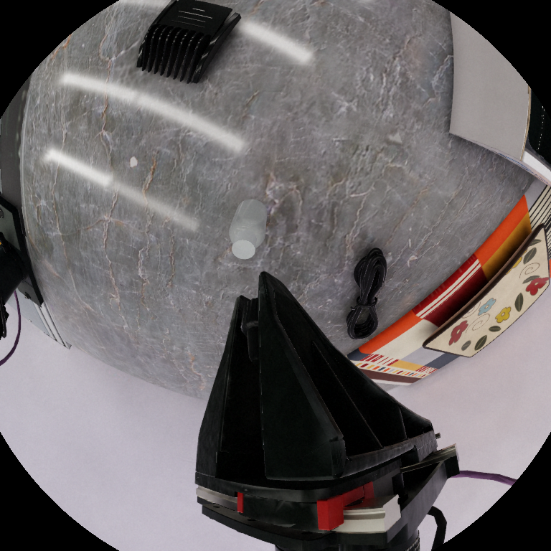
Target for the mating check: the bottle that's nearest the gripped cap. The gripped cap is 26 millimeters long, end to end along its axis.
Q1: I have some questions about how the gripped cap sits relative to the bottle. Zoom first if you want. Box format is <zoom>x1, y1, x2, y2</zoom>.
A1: <zoom>180, 220, 400, 440</zoom>
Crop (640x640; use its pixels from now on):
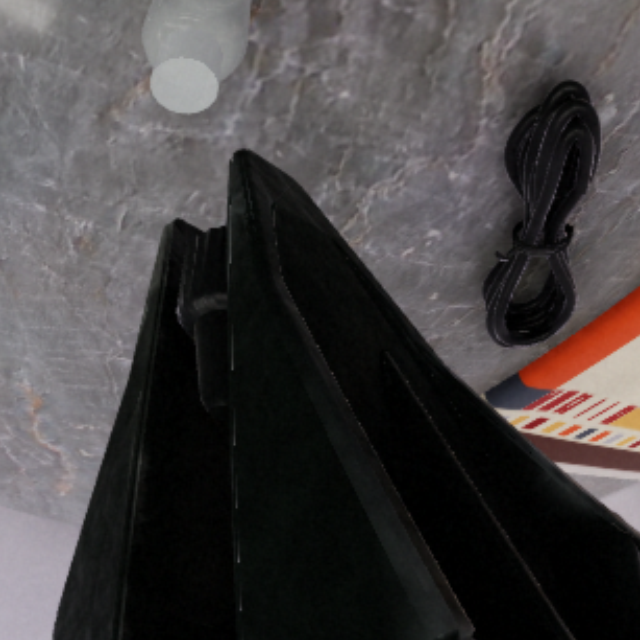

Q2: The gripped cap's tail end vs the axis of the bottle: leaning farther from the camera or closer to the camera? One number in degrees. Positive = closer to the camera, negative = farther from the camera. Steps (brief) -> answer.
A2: If it were straight, the gripped cap would be seen about 51° from end-on
It's seen about 50° from end-on
Its tail end leans 51 - 50 = 1° closer to the camera, so its leading end points farther from the camera
So: +1

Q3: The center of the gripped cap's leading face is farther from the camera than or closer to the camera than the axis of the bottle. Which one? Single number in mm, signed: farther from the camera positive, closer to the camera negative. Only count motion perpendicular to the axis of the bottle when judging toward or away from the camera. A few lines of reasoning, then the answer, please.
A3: Leading end at (234, 259), bottle at (184, 86)
Gap along the axis ≈ 26.9 mm
Pushed straight on, it lands at (243, 142)
Its miss has a component of 47.9 px farther from the camera
Scale that way ≈ 4.52 px/mm
Offset = 47.9 / 4.52 = 10.6 mm
So: +10.6

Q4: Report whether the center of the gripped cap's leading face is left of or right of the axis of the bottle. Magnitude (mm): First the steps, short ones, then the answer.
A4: Leading end at (234, 259), bottle at (184, 86)
Gap along the axis ≈ 26.9 mm
Pushed straight on, it lands at (243, 142)
Its miss has a component of 66.5 px right
Scale that way ≈ 5.72 px/mm
Offset = 66.5 / 5.72 = 11.6 mm
So: Right, 11.6 mm
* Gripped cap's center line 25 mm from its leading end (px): (226, 409)
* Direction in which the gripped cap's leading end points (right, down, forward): [0.00, -0.66, 0.75]
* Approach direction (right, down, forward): [0.01, -0.67, 0.75]
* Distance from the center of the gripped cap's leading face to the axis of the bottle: 15.7 mm
